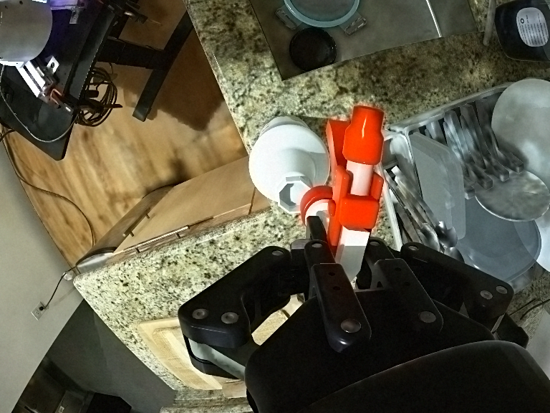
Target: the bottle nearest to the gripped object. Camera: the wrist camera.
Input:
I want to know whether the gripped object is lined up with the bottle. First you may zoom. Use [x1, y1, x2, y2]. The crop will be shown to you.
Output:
[250, 180, 400, 330]
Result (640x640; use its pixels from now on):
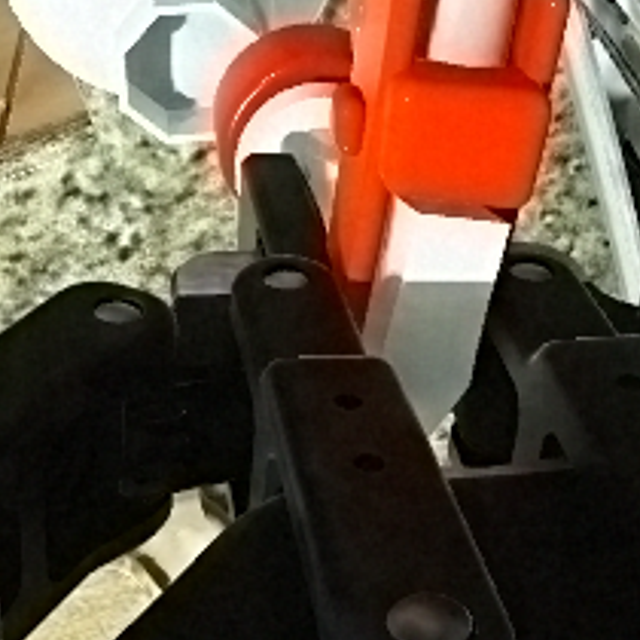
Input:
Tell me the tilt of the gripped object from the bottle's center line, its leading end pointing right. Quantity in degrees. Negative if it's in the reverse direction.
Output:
+1
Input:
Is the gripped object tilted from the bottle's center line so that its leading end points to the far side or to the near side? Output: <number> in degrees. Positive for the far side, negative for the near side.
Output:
-1
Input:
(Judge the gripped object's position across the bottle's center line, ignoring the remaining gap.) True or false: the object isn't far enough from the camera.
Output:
False
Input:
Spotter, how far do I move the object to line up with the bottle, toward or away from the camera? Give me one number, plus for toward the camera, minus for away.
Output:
+10.2 mm
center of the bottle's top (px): [190, 74]
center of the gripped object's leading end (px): [306, 112]
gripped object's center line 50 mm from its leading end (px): [356, 268]
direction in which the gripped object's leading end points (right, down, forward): [0.01, -0.42, 0.91]
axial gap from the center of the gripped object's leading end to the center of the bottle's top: 5.1 mm
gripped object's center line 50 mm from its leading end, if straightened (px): [359, 263]
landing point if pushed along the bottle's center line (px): [302, 100]
